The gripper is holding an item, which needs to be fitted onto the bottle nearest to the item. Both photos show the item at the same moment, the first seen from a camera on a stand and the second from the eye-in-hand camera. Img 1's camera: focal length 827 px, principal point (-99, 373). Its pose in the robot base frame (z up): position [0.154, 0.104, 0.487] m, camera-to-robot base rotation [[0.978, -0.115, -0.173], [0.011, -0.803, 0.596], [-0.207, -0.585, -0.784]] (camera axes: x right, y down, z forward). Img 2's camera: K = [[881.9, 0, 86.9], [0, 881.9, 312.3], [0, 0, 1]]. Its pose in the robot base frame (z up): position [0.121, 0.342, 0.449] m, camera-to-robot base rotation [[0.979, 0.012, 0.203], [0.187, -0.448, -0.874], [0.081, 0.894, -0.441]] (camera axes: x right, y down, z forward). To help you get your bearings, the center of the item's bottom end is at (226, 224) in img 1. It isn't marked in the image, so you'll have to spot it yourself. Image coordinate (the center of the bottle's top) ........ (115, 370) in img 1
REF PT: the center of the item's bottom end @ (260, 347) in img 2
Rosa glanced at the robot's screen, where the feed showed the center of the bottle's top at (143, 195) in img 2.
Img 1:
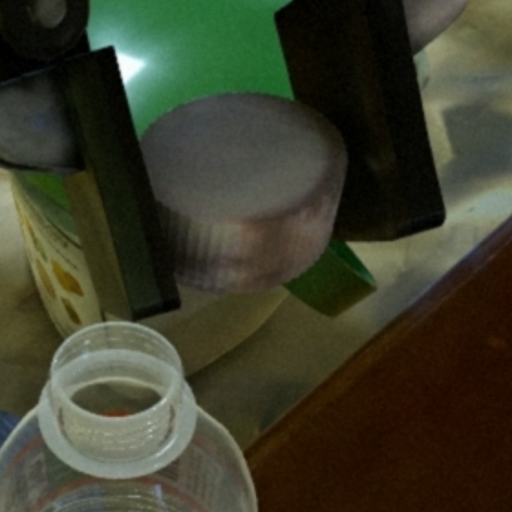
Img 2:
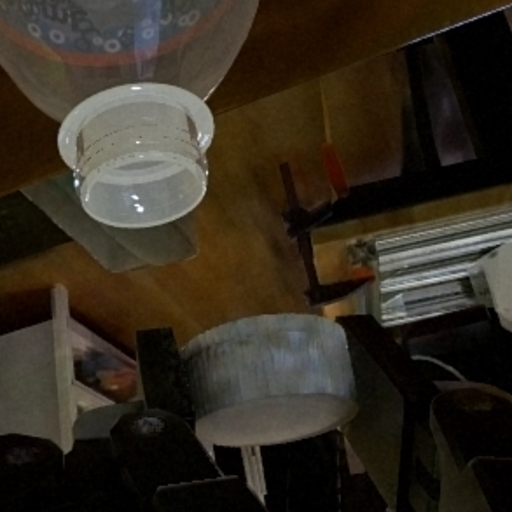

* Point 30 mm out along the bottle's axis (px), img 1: (114, 264)
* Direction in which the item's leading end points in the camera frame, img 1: [0.21, 0.57, 0.79]
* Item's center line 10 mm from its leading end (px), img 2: (269, 398)
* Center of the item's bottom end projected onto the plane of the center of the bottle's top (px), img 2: (232, 193)
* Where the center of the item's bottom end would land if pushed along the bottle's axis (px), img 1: (208, 352)

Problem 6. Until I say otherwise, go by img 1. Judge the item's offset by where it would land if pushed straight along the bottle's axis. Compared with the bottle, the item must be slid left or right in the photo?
Left

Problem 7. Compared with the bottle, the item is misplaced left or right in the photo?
Right

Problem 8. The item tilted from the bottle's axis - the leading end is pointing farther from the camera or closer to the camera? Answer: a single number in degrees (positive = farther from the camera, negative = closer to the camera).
1

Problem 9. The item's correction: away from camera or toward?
Toward the camera.

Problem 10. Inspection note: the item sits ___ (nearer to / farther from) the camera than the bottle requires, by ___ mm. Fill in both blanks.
Farther from, 6 mm

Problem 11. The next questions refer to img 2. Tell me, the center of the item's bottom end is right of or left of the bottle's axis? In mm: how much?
Right, 17 mm

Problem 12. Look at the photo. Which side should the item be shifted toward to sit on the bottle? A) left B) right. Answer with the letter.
A
